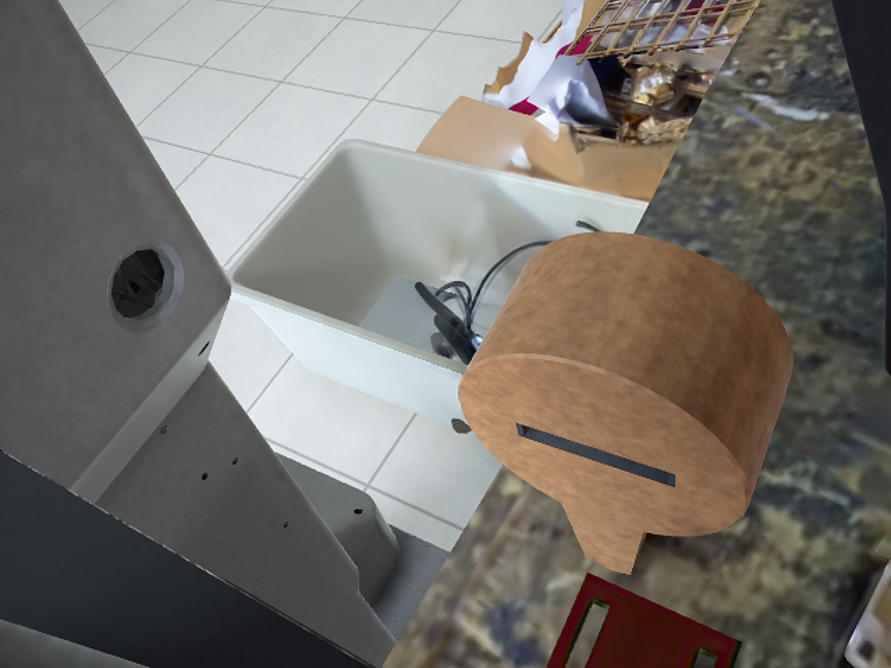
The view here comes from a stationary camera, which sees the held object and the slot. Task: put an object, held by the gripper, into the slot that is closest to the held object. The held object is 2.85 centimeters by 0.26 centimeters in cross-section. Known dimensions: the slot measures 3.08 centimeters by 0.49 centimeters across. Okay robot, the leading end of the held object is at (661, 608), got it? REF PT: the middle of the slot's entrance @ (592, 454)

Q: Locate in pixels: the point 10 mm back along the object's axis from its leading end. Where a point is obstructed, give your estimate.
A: (641, 659)

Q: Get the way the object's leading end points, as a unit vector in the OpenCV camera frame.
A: [0.46, -0.75, 0.47]

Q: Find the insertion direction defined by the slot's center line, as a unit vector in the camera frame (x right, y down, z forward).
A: [0.45, -0.75, 0.48]

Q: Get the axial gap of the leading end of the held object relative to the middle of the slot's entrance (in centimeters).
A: 2.31 cm

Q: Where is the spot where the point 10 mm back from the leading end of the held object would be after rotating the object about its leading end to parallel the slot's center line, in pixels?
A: (642, 660)

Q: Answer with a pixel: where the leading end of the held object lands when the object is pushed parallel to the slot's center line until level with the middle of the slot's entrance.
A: (700, 499)

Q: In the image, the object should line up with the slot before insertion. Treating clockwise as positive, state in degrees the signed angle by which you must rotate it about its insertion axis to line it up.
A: -6°

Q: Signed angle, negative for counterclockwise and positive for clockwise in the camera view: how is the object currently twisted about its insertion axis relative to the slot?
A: 6°
